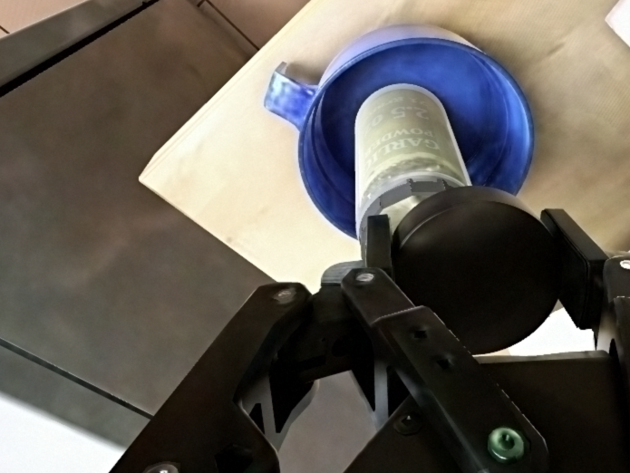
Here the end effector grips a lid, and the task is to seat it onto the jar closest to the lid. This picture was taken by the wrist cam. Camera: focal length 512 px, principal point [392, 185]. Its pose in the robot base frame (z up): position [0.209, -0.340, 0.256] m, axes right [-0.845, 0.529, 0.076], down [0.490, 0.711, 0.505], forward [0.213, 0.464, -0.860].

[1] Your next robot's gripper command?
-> Swing the lid's back end 10.9° away from the viewer, pivoting on its leading end. Move the lid 13.4 mm to the left and 7.8 mm away from the viewer. Then push it straight on.

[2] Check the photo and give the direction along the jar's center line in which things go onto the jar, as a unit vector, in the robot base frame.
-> [0.00, 0.00, -1.00]

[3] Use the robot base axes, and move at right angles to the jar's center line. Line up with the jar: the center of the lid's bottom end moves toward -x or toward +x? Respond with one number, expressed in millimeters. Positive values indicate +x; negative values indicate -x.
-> 15.1

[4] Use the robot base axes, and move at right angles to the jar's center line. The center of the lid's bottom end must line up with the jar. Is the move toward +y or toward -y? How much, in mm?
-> +y, 3.4 mm

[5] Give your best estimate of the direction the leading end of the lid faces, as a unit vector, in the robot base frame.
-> [0.08, 0.17, -0.98]
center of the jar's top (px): [423, 245]
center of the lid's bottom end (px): [468, 261]
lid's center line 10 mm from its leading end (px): [475, 277]
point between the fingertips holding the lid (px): [461, 236]
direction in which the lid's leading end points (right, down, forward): [-0.06, -0.33, 0.94]
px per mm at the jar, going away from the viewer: 2.2
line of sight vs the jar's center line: 37.8°
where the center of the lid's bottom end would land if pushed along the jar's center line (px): [454, 219]
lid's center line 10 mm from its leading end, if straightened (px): [475, 282]
